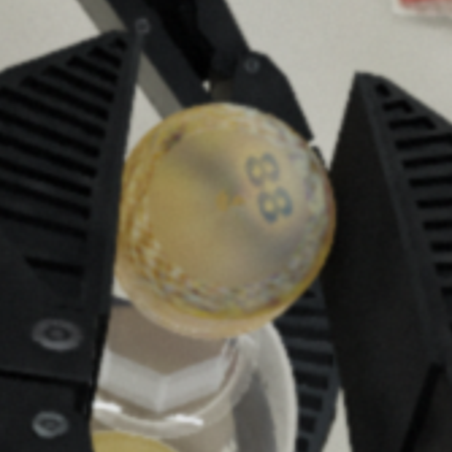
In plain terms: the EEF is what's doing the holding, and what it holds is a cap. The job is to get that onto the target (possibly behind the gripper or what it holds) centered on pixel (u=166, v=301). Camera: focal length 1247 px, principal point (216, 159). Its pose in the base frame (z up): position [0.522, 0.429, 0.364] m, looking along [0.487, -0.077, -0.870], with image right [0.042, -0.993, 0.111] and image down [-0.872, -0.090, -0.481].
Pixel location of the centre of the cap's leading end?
(209, 234)
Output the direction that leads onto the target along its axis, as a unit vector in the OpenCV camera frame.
[-0.11, 0.48, 0.87]
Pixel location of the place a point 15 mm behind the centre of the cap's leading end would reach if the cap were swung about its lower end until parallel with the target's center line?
(221, 187)
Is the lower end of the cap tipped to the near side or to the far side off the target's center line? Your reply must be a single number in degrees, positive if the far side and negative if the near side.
+11.4
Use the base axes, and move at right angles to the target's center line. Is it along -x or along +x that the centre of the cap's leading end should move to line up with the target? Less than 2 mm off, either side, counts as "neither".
-x
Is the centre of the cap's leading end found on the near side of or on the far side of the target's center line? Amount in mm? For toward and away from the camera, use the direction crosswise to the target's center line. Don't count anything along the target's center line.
Far side, 9.5 mm
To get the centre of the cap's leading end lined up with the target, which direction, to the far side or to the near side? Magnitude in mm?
Near side, 9.5 mm
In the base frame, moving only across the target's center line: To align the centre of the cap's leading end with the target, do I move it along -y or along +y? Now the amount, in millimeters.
+y, 5.3 mm
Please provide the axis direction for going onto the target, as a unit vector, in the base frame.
[0.00, 0.00, -1.00]
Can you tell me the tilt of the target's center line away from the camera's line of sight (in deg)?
22.7°
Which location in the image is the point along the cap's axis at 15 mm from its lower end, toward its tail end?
(226, 209)
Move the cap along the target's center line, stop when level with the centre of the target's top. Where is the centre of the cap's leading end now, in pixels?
(206, 250)
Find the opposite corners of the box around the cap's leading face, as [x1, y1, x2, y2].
[105, 135, 312, 339]
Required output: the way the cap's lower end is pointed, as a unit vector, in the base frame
[0.21, 0.05, -0.98]
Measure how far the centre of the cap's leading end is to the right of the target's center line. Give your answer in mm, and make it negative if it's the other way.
+4.0
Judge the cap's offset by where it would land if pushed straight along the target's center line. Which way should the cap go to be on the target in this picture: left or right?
left
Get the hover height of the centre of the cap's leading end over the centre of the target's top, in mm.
5.5 mm
